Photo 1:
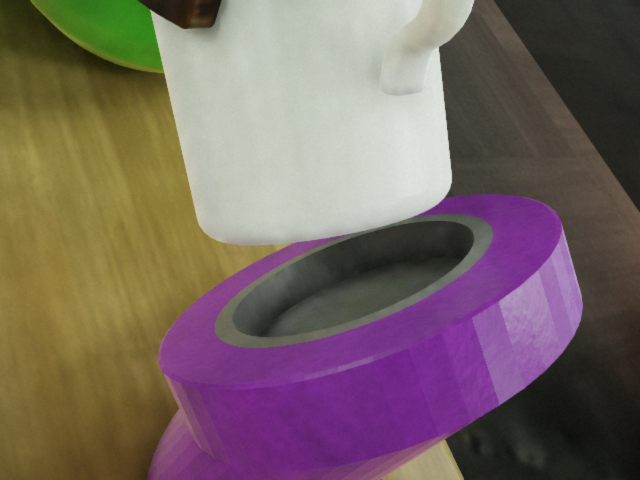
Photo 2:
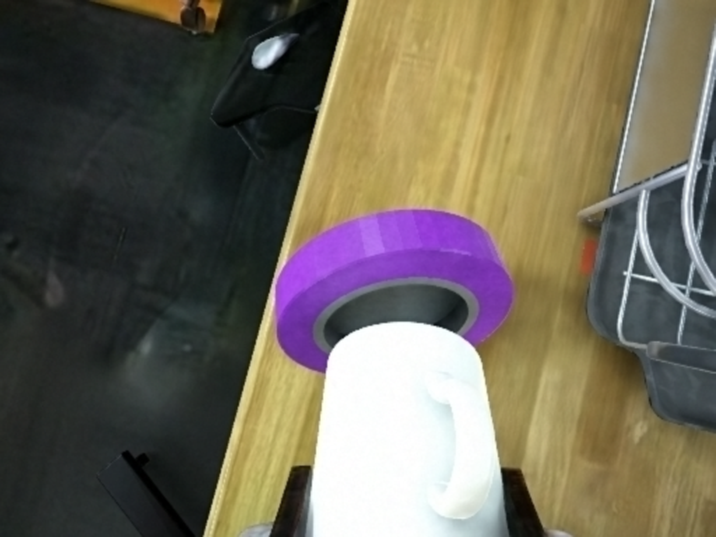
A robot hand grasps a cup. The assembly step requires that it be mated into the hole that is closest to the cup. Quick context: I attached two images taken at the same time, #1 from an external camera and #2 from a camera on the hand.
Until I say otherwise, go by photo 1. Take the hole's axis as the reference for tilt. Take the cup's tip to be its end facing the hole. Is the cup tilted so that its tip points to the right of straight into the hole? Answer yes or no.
no
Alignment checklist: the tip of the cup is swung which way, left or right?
left
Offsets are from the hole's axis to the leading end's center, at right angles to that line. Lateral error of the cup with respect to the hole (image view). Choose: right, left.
Left
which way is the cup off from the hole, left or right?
left
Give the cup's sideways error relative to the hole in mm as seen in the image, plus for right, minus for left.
-0.7 mm
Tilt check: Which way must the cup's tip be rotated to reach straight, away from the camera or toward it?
The tip must be rotated 4° away from the camera.
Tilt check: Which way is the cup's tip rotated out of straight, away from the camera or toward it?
The tip is rotated 4° toward the camera.
